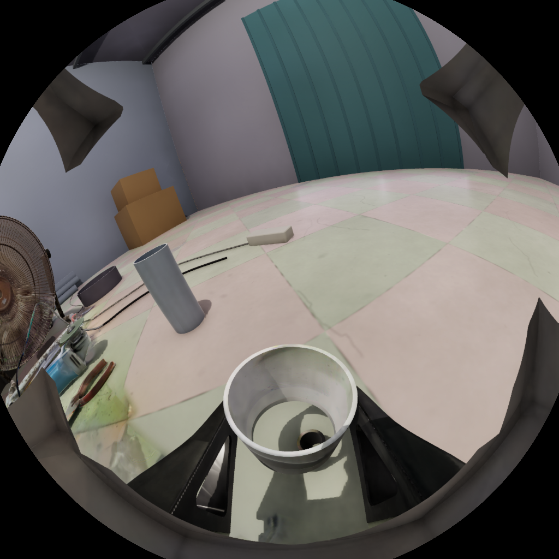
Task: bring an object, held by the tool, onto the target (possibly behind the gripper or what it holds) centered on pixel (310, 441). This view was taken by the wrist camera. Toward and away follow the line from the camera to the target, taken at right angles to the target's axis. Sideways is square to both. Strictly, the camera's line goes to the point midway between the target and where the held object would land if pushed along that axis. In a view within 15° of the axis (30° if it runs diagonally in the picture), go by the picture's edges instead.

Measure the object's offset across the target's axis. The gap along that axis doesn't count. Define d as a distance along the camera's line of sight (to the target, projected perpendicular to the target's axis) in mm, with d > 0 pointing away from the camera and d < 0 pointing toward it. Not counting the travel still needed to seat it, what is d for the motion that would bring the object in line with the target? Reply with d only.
-8.4
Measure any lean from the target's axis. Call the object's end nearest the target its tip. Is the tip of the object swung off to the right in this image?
No.
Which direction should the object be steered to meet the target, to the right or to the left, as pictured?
It should be steered to the right.
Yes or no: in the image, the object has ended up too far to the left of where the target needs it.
Yes
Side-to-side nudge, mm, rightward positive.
5.7 mm
